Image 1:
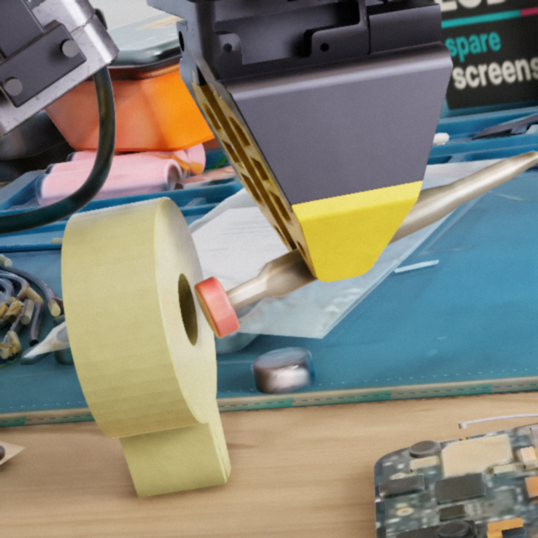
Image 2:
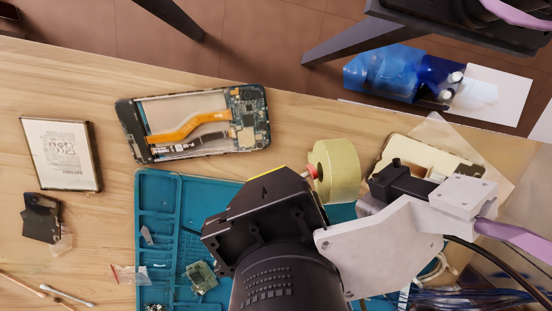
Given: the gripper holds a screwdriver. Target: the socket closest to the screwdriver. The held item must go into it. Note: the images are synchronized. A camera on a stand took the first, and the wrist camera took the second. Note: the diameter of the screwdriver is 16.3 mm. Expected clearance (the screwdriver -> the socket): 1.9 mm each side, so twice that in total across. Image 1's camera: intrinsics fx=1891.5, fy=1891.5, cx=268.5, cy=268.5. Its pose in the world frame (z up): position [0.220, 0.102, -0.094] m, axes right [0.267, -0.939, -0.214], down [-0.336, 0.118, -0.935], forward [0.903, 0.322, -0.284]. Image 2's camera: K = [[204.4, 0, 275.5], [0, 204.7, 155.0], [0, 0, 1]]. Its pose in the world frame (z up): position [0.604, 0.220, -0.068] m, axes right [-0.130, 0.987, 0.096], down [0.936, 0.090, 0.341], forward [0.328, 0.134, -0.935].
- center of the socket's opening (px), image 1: (188, 309)
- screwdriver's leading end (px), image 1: (205, 312)
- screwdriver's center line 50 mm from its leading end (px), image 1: (367, 235)
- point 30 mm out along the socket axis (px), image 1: (294, 290)
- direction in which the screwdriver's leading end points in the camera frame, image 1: [-0.89, 0.42, -0.15]
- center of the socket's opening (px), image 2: (320, 172)
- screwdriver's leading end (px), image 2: (314, 170)
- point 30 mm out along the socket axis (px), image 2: (290, 174)
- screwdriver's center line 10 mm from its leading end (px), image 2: (305, 174)
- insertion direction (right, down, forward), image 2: [0.99, -0.07, 0.08]
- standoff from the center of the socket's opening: 5.1 mm
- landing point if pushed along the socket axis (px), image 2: (319, 169)
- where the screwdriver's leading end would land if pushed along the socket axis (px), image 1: (187, 315)
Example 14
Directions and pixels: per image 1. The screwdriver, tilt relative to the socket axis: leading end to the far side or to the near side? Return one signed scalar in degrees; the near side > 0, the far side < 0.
+18
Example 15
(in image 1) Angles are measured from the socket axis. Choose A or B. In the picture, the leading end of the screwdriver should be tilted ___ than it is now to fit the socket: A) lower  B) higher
B
